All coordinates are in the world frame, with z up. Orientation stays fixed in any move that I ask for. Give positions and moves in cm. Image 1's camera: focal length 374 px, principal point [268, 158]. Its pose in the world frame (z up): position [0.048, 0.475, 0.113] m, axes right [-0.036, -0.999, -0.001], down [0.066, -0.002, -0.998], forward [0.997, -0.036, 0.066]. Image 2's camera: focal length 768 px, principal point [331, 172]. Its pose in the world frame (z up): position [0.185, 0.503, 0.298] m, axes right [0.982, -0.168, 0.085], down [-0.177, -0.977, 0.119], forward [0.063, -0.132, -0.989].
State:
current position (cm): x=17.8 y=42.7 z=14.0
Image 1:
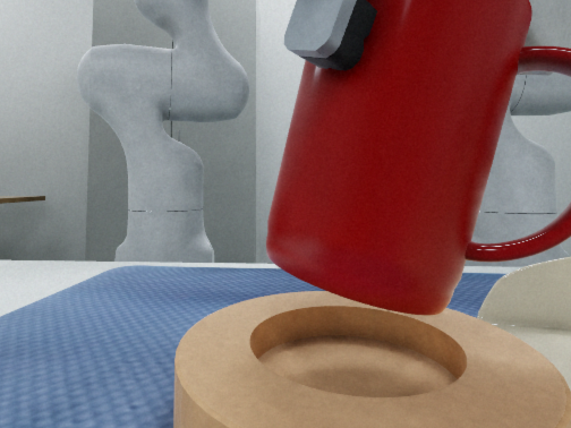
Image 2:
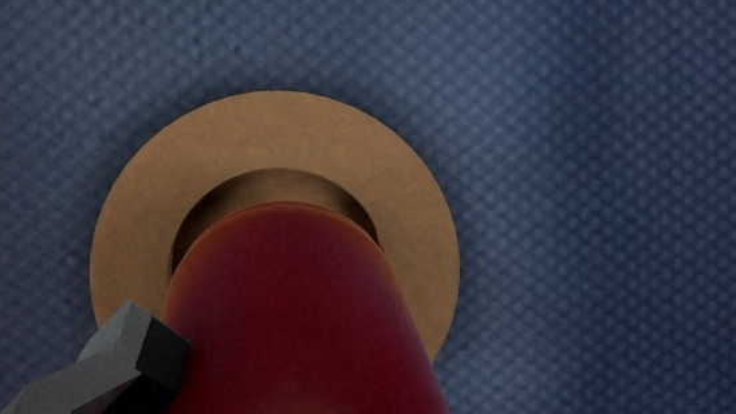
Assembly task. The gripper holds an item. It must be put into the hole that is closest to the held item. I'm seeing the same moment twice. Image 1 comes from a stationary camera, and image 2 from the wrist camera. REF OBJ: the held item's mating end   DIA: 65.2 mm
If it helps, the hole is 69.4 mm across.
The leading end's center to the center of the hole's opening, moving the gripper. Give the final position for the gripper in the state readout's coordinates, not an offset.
x=17.7 y=42.7 z=11.9
